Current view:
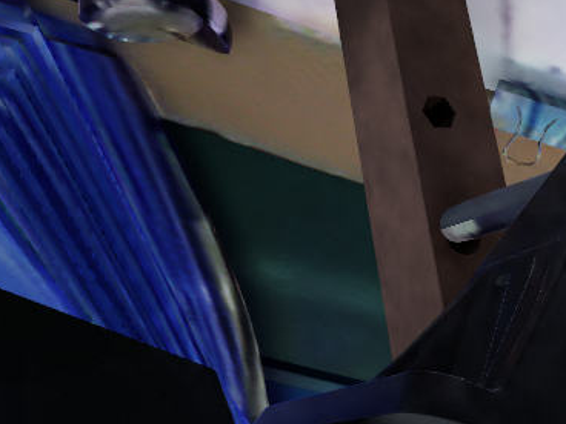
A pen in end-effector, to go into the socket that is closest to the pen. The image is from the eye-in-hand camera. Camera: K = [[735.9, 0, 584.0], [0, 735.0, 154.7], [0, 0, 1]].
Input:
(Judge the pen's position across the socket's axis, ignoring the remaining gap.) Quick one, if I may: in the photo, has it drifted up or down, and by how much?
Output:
Up, 3.6 mm
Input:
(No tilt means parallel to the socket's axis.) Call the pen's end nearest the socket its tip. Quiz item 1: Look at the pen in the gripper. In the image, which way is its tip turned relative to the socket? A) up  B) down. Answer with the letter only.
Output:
A
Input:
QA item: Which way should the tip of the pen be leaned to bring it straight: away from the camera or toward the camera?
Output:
The tip should be leaned 6° toward the camera.
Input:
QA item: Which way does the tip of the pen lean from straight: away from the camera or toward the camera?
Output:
The tip leans 6° away from the camera.
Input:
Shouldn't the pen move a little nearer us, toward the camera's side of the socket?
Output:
No
